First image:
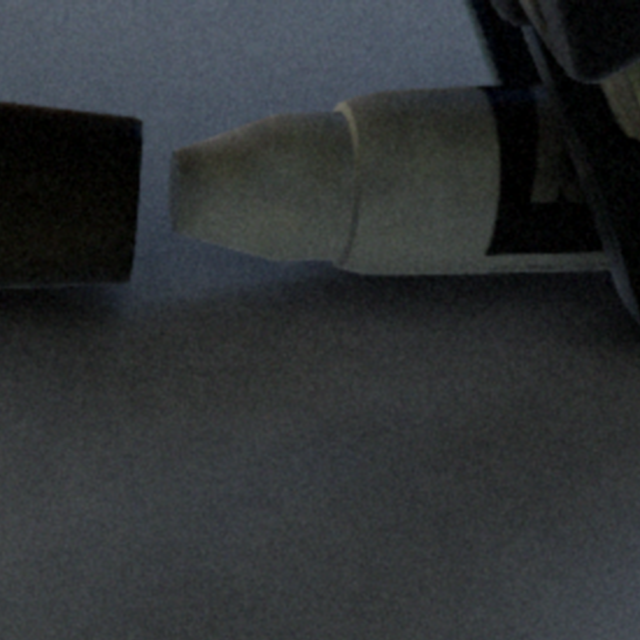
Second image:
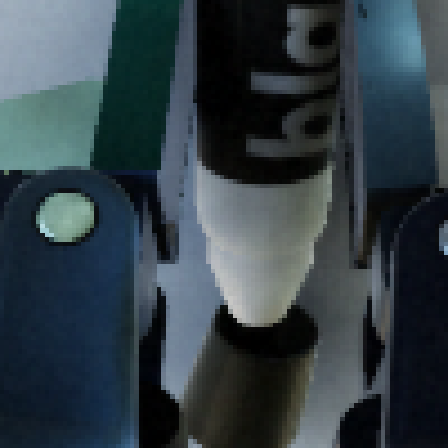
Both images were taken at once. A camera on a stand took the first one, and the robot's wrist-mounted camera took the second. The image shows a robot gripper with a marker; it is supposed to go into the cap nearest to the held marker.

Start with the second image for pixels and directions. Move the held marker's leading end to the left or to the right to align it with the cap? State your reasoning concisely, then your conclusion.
Leading end at (258, 309), cap at (266, 326)
Gap along the axis ≈ 3.6 mm
Pushed straight in, it lands at (253, 325)
Its miss has a component of 12.6 px to the left
Scale that way ≈ 6.8 px/mm
Offset = 12.6 / 6.8 = 1.9 mm
=> right
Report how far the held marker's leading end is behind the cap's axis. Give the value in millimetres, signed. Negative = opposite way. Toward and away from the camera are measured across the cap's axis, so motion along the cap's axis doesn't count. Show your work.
The second image: leading end at (258, 309), cap at (266, 326)
The first image: leading end at (174, 191), cap at (136, 201)
Let g be the gap along the axis, d the offset away from the second image's camera, and s the offset to the right in the second image
s ≈ -1.8 mm
In the second image it looks 2.3 mm out along the axis: 0.75 g + 0.66 d + 0.01 s = 2.3
In the first image it looks -1.1 mm across the axis (down is positive): 0.95 d + 0.31 s = -1.1
Solving: g = 3.6 mm, d = -0.6 mm
=> -0.6
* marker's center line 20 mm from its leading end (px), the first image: (379, 184)
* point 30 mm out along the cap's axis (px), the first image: (455, 214)
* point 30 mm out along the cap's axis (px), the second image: (310, 167)
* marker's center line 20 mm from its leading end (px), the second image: (262, 202)
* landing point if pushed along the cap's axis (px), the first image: (137, 190)
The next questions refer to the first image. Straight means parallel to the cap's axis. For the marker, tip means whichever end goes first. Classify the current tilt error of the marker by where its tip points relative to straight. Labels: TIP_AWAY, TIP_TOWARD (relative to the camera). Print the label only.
TIP_TOWARD
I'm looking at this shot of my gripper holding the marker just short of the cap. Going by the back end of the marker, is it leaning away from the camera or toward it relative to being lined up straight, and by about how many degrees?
Away from the camera, 8°
